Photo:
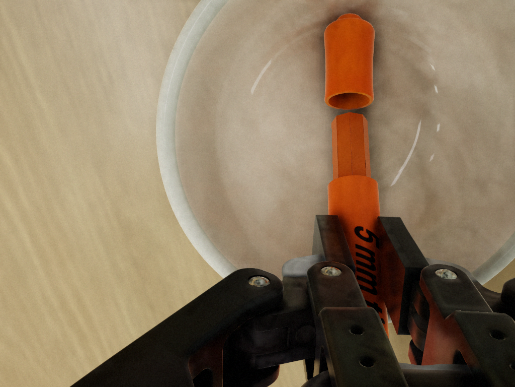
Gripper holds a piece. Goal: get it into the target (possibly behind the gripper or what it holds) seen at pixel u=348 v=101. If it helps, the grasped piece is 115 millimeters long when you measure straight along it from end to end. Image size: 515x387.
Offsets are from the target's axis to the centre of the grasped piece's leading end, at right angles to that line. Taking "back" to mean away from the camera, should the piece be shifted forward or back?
forward

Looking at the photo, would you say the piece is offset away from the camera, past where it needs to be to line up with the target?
Yes

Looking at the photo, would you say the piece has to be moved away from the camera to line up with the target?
No

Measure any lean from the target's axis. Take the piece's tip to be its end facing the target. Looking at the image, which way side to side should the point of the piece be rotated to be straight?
Right

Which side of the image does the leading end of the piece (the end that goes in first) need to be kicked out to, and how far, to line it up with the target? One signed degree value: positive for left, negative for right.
-2°

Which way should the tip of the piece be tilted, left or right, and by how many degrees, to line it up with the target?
Right, 2 degrees

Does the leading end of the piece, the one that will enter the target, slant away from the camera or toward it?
away

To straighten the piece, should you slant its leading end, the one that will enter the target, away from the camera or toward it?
toward

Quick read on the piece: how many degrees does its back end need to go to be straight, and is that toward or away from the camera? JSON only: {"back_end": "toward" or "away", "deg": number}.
{"back_end": "away", "deg": 12}
